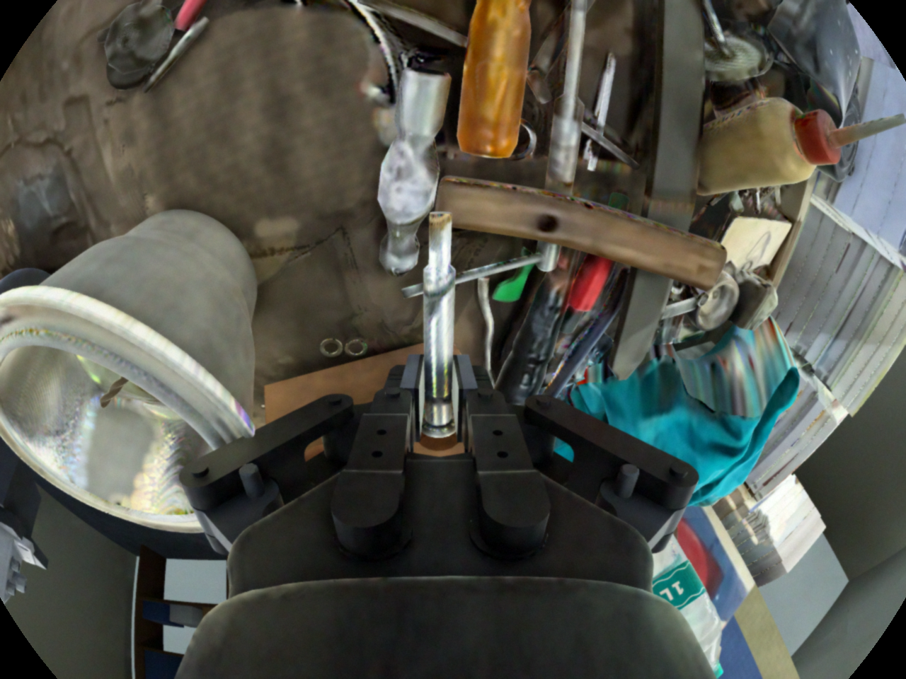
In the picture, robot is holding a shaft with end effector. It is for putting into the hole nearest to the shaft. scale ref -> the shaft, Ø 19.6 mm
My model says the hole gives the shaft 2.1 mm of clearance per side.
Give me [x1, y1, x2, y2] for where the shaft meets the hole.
[350, 300, 540, 490]
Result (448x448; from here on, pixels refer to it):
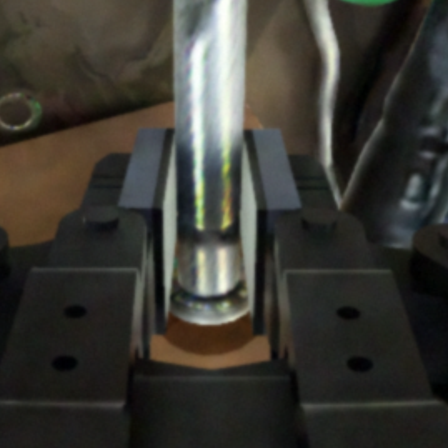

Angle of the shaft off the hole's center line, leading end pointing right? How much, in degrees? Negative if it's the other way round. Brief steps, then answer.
Leading end at (208, 295)
50 mm back along its center line: (209, 71)
If it were straight, that would be at (201, 108)
The difference has a component of 9.0 px right
At about 6.07 px/mm, that's 9.0 / 6.07 = 1.5 mm
Its rear end leans asin(1.5 / 50) = 2° that way, so its leading end points left
Answer: -2

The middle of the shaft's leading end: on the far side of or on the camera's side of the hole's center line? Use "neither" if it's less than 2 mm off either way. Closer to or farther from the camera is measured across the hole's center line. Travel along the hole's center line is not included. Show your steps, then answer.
Leading end at (208, 295), hole at (209, 306)
Gap along the axis ≈ 3.7 mm
Pushed straight in, it lands at (208, 305)
Its miss has a component of 1.0 px away from the camera
Scale that way ≈ 3.95 px/mm
Offset = 1.0 / 3.95 = 0.3 mm
Answer: neither

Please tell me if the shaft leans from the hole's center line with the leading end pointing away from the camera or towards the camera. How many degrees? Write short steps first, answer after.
Leading end at (208, 295)
50 mm back along its center line: (209, 71)
If it were straight, that would be at (201, 108)
The difference has a component of 42.7 px away from the camera
At about 3.89 px/mm, that's 42.7 / 3.89 = 11.0 mm
Its rear end leans asin(11.0 / 50) = 13° that way, so its leading end points towards the camera
Answer: Towards, 13°

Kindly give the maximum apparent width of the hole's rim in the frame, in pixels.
115 px

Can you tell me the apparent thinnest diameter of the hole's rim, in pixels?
94 px

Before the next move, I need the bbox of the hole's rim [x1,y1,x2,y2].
[152, 261, 266, 355]
